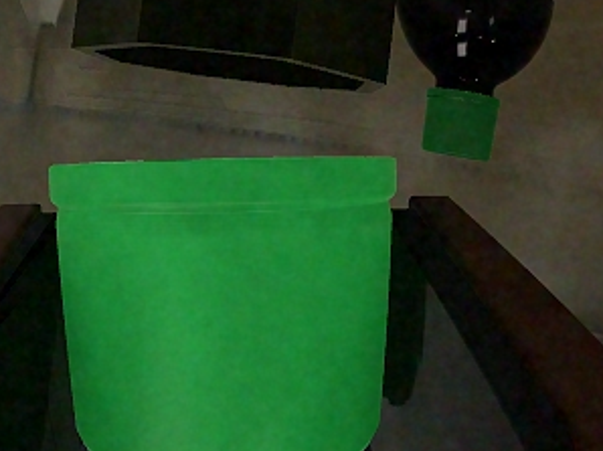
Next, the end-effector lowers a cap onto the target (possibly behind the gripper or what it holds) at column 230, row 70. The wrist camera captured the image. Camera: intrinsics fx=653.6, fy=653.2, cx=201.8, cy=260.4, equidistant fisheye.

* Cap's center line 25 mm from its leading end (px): [227, 425]
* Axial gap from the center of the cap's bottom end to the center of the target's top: 7 mm
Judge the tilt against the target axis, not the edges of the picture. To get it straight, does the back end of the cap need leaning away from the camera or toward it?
Away from the camera
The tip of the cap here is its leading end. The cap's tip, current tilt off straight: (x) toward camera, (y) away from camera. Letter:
y
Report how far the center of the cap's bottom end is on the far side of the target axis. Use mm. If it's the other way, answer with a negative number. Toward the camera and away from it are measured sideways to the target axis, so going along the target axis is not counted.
6
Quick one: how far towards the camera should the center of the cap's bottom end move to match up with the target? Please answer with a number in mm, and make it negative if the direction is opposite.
6
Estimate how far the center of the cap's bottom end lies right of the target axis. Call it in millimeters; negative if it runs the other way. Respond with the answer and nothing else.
0
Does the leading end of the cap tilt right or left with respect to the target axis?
Left
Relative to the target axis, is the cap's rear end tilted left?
No
